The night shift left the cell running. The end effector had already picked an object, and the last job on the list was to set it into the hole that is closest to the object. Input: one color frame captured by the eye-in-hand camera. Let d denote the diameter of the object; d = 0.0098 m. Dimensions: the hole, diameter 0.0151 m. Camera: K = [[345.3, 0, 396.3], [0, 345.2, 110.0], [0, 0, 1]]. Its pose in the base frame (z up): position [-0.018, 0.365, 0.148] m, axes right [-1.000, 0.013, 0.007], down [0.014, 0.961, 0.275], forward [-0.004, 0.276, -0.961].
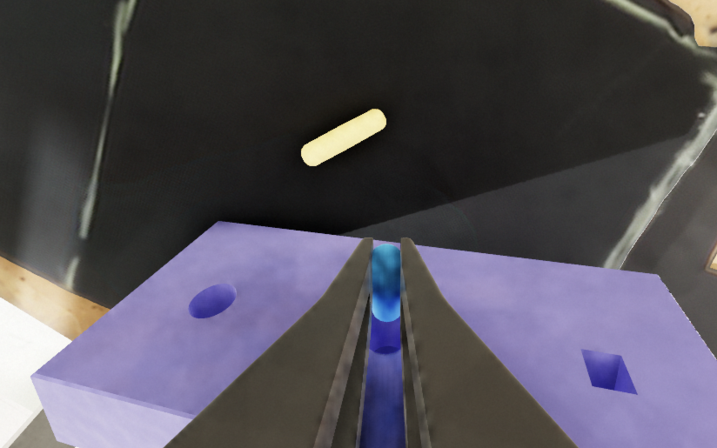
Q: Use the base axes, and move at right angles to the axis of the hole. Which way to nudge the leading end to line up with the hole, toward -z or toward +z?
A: +z
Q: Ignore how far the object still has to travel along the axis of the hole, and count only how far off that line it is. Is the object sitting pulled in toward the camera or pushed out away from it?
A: Pushed out away from the camera, 3.9 mm.
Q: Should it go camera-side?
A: Yes.
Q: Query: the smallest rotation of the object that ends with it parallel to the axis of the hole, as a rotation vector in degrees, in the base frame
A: [9, 0, 1]
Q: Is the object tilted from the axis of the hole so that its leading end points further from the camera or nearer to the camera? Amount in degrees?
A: 9° further
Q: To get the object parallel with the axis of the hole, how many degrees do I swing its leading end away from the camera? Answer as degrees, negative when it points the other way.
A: -9
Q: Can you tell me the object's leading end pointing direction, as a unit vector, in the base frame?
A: [0.00, 0.99, -0.15]
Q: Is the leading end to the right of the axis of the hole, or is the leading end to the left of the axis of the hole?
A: right
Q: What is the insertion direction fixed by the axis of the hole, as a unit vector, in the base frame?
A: [-0.01, 1.00, 0.00]
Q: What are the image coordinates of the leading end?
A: (387,310)
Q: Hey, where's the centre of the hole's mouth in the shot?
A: (386,330)
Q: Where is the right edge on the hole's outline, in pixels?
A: (410,329)
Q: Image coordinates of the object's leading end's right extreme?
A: (402,309)
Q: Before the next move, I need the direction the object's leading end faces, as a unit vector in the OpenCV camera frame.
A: [0.01, 0.91, 0.42]
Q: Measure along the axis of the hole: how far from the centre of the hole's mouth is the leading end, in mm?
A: 3.8 mm
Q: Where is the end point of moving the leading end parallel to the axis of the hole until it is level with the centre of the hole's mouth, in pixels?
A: (387,319)
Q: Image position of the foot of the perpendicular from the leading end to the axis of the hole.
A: (385,321)
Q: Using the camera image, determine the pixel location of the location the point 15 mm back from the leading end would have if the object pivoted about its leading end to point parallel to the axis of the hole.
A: (386,271)
